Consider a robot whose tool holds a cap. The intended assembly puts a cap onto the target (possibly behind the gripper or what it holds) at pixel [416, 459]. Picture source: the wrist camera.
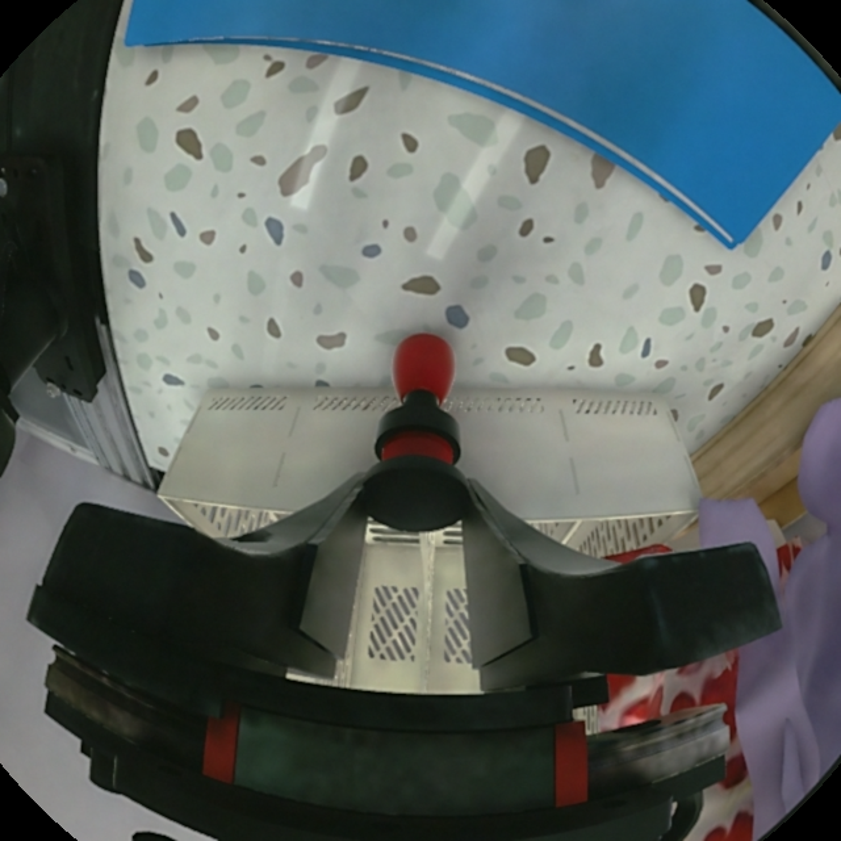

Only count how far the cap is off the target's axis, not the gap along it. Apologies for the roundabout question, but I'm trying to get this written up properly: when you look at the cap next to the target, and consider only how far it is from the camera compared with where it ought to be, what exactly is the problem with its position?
It's too close to the camera

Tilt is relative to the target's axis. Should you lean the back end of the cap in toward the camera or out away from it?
away

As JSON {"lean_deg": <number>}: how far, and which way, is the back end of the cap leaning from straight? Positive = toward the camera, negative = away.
{"lean_deg": 7}
